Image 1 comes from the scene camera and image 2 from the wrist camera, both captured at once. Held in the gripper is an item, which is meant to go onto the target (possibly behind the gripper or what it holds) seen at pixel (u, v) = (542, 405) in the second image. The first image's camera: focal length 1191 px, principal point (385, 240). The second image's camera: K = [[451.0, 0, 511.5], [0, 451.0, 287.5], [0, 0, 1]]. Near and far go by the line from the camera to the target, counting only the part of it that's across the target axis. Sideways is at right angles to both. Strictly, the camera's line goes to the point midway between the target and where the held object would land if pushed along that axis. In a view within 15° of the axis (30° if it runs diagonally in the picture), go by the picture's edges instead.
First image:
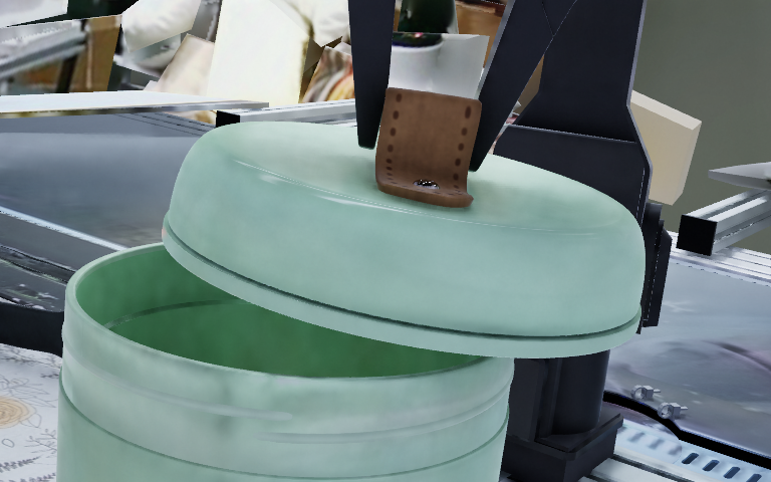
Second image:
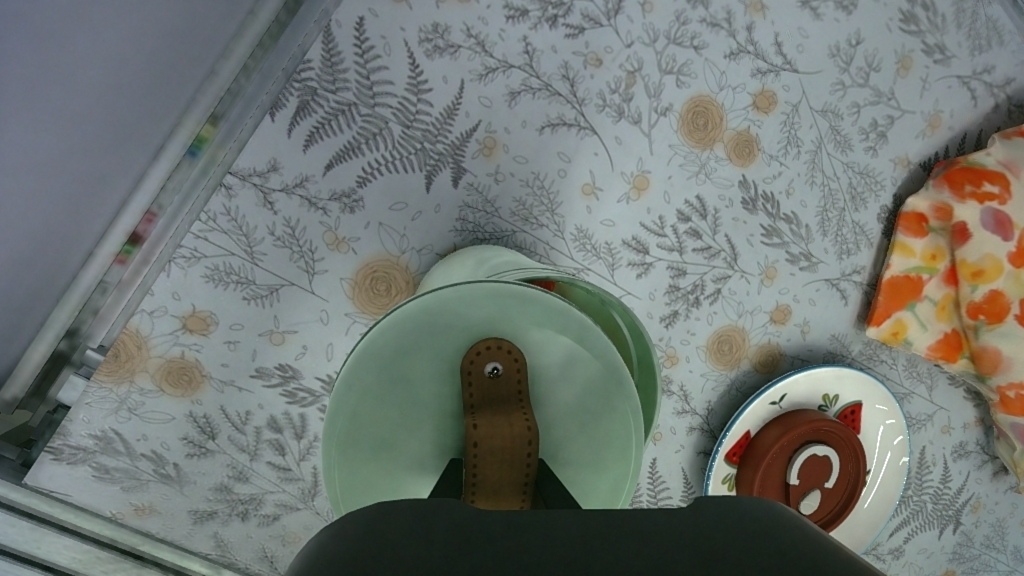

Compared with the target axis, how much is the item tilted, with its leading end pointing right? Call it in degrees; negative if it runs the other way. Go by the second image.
4.3

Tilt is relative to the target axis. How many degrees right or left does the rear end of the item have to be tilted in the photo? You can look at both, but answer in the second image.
4.3° right.

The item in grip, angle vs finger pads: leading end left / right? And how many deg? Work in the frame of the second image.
left, 1.6°
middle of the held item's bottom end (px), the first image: (401, 269)
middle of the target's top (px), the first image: (296, 296)
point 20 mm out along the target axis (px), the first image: (304, 213)
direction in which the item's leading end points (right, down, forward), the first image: [-0.19, 0.95, 0.23]
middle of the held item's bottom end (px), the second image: (486, 428)
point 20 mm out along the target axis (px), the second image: (557, 428)
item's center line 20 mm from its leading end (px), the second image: (490, 456)
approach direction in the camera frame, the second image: [-0.20, -0.15, 0.97]
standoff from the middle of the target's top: 8.3 mm
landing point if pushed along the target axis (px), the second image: (482, 418)
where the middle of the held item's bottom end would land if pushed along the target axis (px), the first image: (397, 302)
